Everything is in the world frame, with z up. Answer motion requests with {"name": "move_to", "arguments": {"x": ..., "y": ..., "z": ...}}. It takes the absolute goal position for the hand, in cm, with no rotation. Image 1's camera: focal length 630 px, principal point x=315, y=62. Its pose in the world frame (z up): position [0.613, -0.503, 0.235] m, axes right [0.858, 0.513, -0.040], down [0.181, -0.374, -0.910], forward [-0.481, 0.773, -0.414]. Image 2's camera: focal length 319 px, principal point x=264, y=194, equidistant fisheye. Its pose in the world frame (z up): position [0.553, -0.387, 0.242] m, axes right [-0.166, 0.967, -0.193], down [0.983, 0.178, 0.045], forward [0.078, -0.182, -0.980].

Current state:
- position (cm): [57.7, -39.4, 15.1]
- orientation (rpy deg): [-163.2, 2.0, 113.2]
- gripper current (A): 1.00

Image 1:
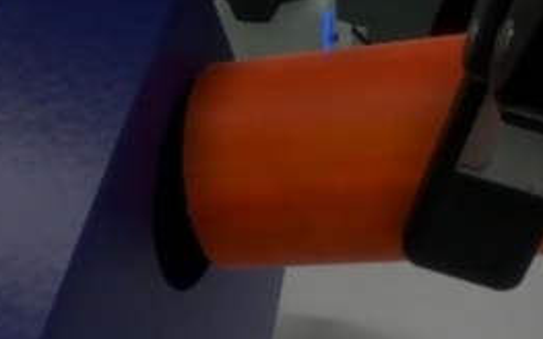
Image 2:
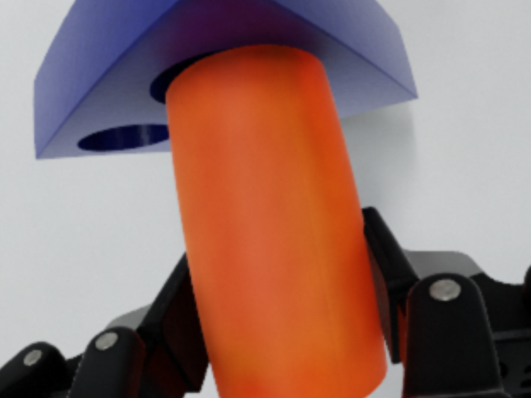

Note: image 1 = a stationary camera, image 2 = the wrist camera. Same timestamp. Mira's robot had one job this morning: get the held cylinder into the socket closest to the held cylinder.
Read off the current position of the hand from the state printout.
[57.7, -39.4, 15.1]
